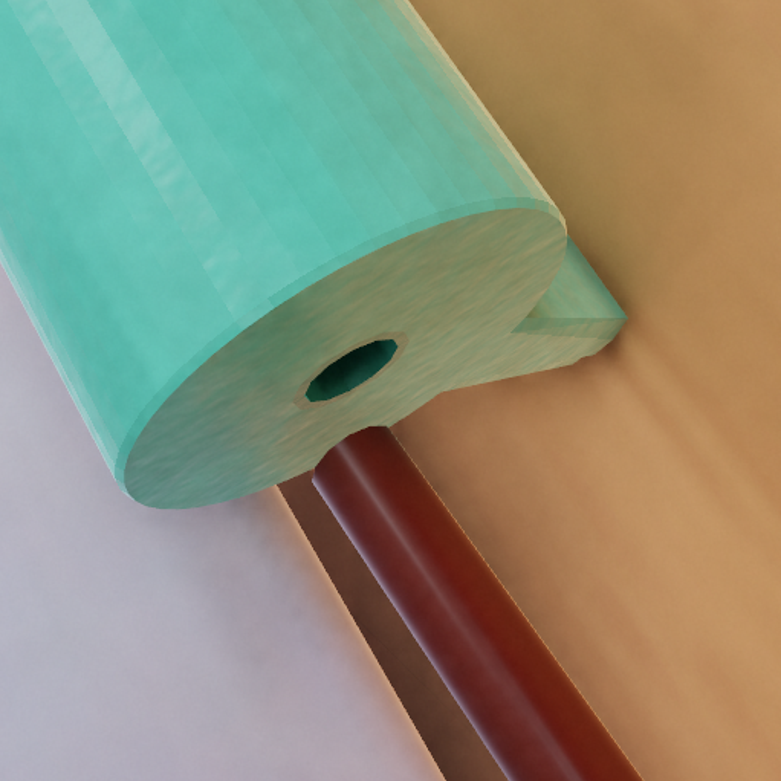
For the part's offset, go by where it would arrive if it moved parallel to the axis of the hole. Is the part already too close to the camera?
No

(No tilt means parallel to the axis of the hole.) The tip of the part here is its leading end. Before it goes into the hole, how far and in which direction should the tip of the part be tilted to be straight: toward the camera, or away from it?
11° toward the camera

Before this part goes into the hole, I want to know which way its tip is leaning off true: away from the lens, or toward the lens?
Away from the lens

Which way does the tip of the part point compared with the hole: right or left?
Left

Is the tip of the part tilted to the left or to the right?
The tip is tilted to the left.

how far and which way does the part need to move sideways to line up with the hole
3 mm right

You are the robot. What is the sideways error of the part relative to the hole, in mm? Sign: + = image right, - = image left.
-3 mm
